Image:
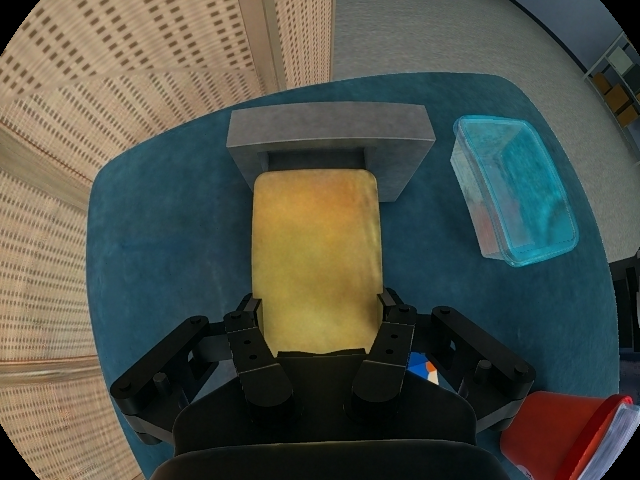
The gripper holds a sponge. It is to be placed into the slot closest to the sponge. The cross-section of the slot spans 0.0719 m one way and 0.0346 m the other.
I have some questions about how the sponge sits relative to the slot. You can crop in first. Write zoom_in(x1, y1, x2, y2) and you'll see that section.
zoom_in(210, 90, 530, 410)
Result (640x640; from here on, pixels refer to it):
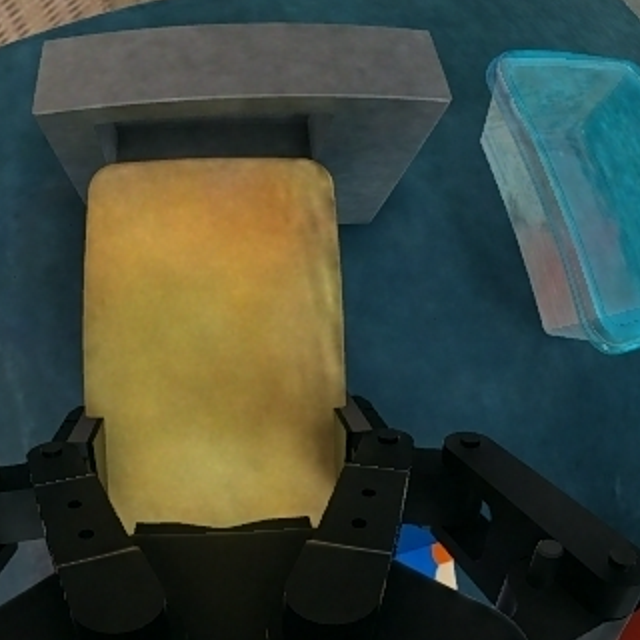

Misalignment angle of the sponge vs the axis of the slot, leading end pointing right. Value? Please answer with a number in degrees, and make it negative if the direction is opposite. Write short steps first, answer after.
Leading end at (208, 178)
50 mm back along its center line: (214, 339)
If it were straight, that would be at (216, 337)
The difference has a component of 2.8 px left
At about 3.5 px/mm, that's 2.8 / 3.5 = 0.8 mm
Its rear end leans asin(0.8 / 50) = 1° that way, so its leading end points right
=> +1

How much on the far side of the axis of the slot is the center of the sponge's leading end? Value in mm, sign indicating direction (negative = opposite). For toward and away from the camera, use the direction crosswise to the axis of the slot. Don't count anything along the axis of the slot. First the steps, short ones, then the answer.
Leading end at (208, 178), slot at (213, 145)
Gap along the axis ≈ 11.6 mm
Pushed straight in, it lands at (206, 146)
Its miss has a component of 0.3 px away from the camera
Scale that way ≈ 1.61 px/mm
Offset = 0.3 / 1.61 = 0.2 mm
=> +0.2

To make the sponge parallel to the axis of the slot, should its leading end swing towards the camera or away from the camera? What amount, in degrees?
5 degrees away
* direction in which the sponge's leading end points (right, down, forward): [-0.04, -0.99, 0.15]
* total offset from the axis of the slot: 2.2 mm
